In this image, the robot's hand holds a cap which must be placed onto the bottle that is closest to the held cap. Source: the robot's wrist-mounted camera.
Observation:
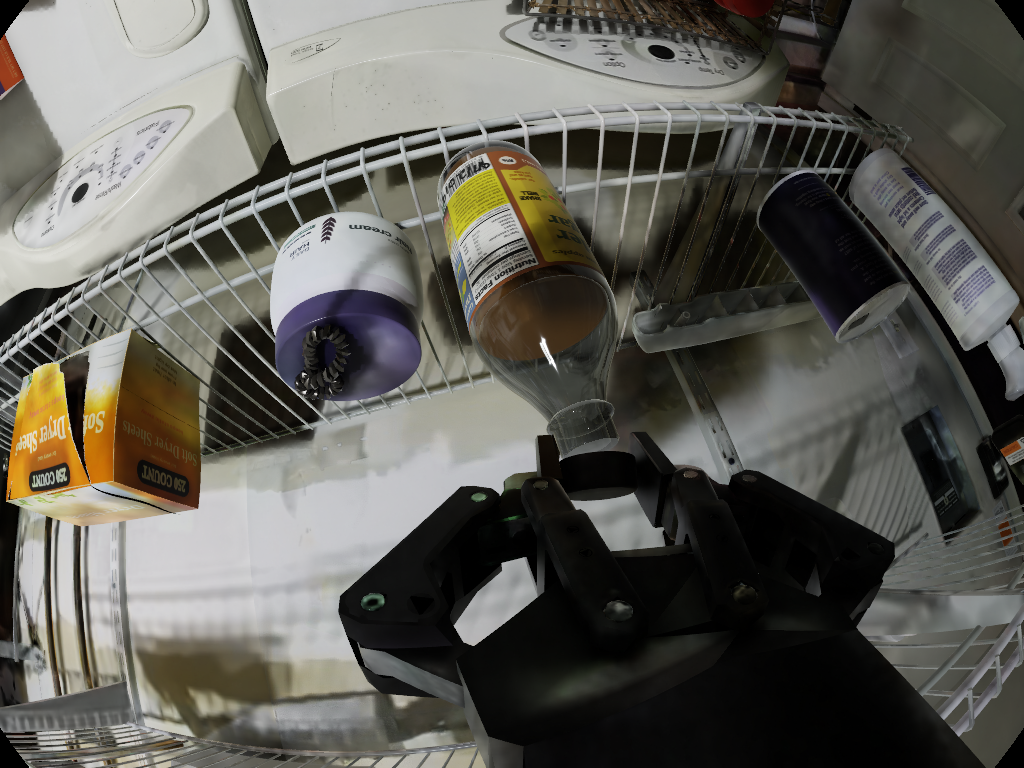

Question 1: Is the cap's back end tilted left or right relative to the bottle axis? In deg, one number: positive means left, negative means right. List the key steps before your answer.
Leading end at (596, 461)
10 mm back along its center line: (598, 487)
If it were straight, that would be at (604, 486)
The difference has a component of 6.1 px left
At about 2.67 px/mm, that's 6.1 / 2.67 = 2.3 mm
Its back end leans asin(2.3 / 10) = 13° that way, so its leading end points right
So: 13

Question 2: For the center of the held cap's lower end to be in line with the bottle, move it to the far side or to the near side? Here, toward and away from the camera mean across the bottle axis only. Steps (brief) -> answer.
Leading end at (596, 461), bottle at (591, 450)
Gap along the axis ≈ 6.5 mm
Pushed straight on, it lands at (590, 446)
Its miss has a component of 4.2 px to the near side
Scale that way ≈ 0.72 px/mm
Offset = 4.2 / 0.72 = 5.8 mm
So: Far side

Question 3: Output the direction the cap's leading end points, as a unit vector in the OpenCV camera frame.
[-0.02, -0.91, 0.42]
